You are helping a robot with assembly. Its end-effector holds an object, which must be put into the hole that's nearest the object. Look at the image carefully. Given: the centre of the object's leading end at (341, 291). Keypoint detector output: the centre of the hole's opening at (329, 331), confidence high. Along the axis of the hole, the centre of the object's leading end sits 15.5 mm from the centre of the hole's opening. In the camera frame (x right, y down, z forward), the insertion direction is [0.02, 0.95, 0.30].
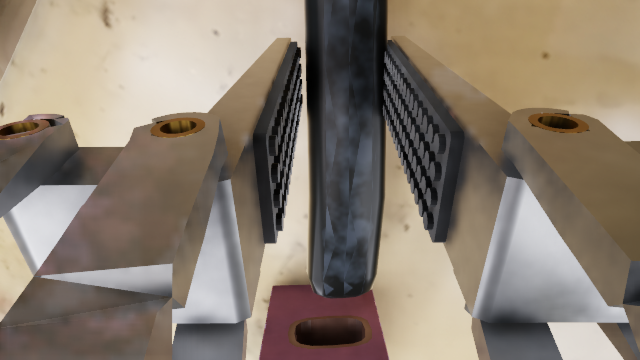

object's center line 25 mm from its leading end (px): (341, 234)
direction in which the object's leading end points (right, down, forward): [0.01, 0.93, 0.38]
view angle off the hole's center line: 51 degrees
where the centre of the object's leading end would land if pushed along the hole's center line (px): (341, 325)
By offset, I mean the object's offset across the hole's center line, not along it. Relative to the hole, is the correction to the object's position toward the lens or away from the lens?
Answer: Toward the lens
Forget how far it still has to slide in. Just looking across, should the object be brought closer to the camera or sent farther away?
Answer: closer
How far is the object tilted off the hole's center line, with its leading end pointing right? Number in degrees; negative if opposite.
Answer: -1
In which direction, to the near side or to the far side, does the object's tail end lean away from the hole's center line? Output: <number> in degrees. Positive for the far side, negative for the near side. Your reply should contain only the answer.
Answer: -5
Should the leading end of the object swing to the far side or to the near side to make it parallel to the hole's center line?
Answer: near side
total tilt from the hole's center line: 5 degrees
